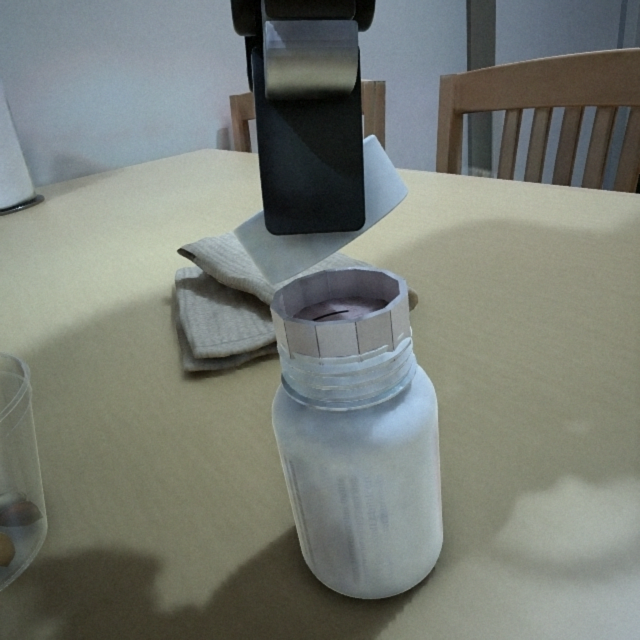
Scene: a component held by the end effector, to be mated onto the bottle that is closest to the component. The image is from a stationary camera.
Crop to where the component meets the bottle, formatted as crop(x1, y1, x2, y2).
crop(250, 110, 540, 400)
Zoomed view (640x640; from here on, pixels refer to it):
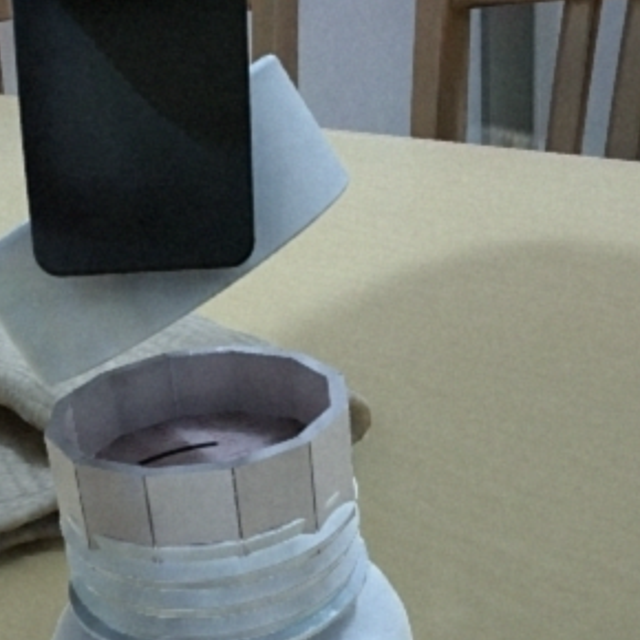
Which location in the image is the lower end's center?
(191, 280)
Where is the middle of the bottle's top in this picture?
(195, 402)
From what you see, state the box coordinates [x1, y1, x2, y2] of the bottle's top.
[44, 345, 346, 474]
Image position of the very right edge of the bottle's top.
(348, 382)
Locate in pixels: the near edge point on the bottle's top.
(203, 472)
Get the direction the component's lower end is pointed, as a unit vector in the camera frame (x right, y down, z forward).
[0.55, 0.80, 0.24]
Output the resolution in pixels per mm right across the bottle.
8.0
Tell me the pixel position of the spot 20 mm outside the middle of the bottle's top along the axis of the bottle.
(173, 248)
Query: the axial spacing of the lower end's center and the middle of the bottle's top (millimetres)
15 mm
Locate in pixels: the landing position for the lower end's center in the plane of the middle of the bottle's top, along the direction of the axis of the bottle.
(206, 394)
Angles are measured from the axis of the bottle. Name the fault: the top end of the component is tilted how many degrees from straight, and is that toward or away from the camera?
10 degrees away from the camera
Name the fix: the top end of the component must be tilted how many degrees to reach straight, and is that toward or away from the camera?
10 degrees toward the camera
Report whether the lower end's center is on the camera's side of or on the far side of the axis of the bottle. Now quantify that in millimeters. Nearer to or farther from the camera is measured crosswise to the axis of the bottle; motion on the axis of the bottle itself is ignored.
far side, 2 mm
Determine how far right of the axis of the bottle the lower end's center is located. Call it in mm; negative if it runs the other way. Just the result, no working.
2
